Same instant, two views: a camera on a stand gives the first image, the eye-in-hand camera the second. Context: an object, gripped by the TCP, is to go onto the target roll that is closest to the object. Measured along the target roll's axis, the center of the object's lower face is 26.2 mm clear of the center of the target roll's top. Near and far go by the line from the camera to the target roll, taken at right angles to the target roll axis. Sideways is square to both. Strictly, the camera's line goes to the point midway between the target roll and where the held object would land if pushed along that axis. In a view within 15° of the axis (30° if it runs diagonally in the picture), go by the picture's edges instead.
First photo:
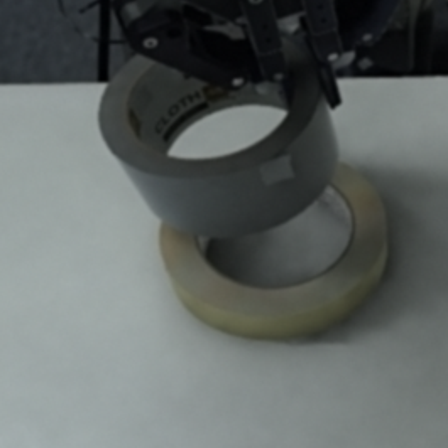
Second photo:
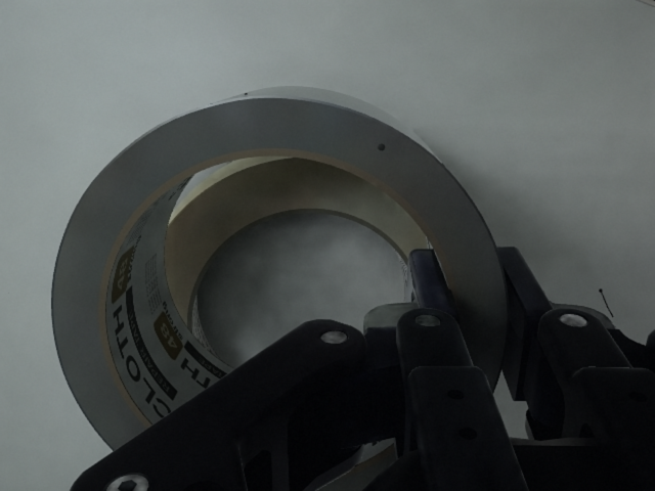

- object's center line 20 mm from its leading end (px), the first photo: [229, 135]
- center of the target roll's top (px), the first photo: [277, 226]
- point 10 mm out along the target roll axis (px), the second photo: [310, 336]

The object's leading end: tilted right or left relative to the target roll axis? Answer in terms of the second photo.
right

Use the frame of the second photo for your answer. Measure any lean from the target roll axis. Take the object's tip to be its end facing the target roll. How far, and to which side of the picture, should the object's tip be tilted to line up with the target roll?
8° to the left
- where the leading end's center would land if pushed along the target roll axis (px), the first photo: [247, 189]
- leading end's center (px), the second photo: [295, 264]
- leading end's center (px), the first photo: [241, 159]
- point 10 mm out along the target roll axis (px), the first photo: [275, 215]

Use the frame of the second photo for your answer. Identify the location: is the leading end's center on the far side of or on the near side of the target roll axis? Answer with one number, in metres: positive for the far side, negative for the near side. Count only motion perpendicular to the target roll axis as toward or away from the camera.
-0.0310

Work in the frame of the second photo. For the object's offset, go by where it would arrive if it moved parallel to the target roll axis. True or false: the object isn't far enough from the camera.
True

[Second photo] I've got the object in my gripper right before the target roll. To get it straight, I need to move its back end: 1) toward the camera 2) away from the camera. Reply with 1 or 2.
2

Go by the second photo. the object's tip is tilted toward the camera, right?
no
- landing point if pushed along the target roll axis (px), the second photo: [289, 239]
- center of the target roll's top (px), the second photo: [308, 324]
